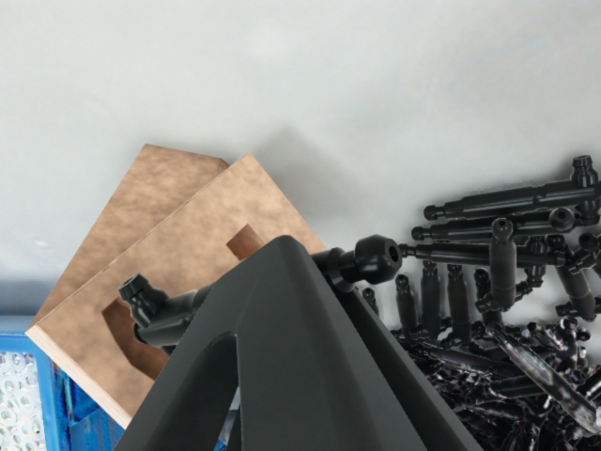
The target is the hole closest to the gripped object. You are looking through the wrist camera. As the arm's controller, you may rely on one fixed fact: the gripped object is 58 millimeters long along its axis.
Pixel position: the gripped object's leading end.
(141, 331)
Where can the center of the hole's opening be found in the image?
(154, 341)
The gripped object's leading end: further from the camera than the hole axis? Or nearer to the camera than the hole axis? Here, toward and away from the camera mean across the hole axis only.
Nearer
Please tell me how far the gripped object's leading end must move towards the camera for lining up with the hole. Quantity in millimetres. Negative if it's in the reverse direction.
-6
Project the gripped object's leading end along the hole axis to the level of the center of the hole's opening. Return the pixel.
(124, 334)
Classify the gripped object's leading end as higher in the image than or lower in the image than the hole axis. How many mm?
Higher, 3 mm
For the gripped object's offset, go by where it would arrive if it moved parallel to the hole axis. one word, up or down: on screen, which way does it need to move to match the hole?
down
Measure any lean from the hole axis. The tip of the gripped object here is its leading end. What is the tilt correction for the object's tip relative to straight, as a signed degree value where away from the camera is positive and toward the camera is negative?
+14°
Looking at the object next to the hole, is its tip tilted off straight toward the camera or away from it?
Its tip is tilted off toward the camera.
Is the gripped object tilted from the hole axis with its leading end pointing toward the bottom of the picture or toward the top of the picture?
Down
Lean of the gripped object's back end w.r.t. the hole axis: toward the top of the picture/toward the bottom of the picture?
Up
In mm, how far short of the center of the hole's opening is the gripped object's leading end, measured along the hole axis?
13 mm
